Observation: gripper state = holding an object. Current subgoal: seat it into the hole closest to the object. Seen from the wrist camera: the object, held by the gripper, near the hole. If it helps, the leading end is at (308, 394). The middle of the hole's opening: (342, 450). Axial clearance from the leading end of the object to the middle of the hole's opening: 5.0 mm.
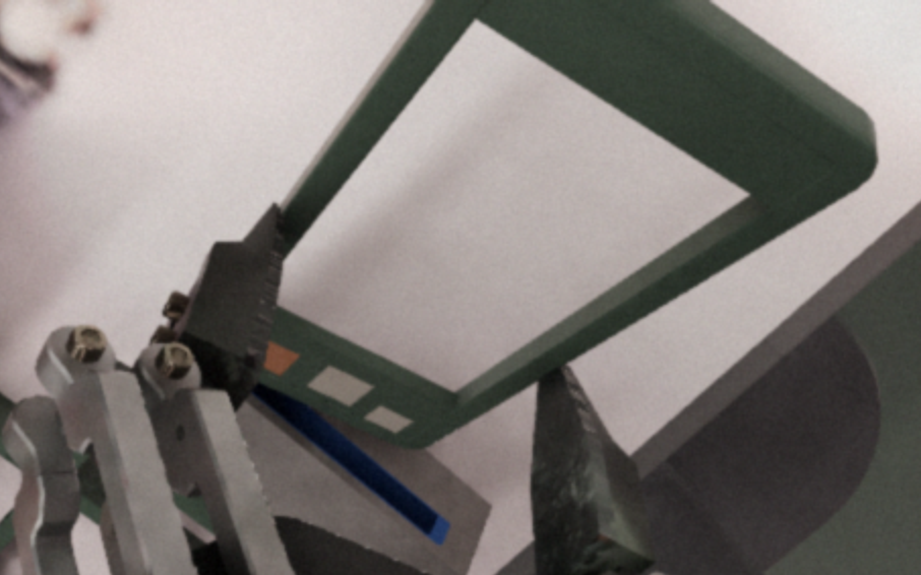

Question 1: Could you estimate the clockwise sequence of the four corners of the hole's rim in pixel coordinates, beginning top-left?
(249, 359), (438, 515), (429, 536), (236, 379)

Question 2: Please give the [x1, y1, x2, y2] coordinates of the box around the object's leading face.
[196, 334, 410, 451]

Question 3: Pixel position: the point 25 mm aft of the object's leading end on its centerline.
(343, 363)

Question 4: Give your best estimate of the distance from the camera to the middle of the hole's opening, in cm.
27.7 cm

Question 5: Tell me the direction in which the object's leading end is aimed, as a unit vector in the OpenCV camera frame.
[-0.47, 0.40, 0.79]

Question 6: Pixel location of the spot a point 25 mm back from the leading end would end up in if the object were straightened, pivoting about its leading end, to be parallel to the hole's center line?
(355, 365)

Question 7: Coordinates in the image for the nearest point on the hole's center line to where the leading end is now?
(351, 445)

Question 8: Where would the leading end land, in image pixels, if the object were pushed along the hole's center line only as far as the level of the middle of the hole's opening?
(299, 400)

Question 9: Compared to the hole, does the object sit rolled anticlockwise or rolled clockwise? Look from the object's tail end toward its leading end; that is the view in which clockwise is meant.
Anticlockwise

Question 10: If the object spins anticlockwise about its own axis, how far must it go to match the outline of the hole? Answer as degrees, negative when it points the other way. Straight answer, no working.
-12

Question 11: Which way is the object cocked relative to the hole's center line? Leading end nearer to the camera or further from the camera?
Further

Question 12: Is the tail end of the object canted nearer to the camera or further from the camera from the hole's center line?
Nearer

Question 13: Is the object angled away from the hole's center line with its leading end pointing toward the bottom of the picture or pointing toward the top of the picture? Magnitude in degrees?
Down, 5 degrees

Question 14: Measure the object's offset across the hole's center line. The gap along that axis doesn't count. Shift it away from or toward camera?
Away

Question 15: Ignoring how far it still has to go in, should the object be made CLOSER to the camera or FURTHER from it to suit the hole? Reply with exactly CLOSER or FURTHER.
FURTHER
